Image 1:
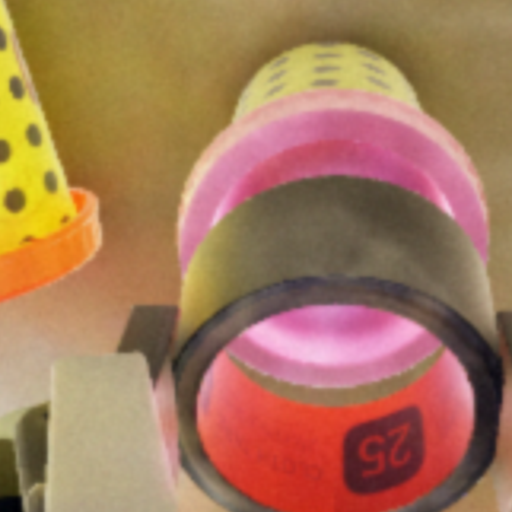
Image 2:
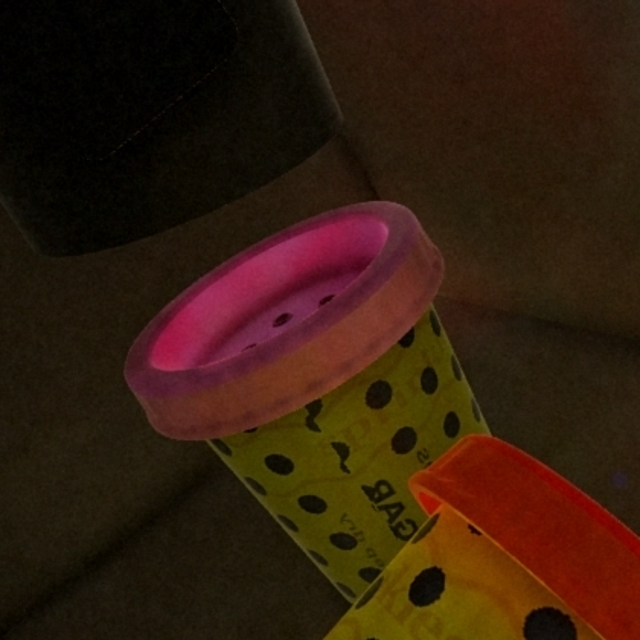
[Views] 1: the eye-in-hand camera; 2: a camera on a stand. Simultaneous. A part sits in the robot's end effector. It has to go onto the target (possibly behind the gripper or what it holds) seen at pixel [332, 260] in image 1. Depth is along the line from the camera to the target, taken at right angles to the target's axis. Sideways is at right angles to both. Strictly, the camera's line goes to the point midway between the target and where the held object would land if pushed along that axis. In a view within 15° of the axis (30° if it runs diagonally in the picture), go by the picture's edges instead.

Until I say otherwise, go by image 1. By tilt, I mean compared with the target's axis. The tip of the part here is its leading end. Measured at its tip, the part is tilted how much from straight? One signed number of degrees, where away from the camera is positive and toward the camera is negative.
-5°
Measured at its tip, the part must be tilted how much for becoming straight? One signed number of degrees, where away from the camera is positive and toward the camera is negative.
+5°
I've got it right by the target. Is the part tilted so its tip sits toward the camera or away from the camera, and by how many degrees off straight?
Tip toward the camera, 5°
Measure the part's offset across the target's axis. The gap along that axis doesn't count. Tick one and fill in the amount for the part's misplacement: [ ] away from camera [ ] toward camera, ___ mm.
Toward camera, 0.8 mm
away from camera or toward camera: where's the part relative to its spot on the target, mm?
toward camera, 0.8 mm
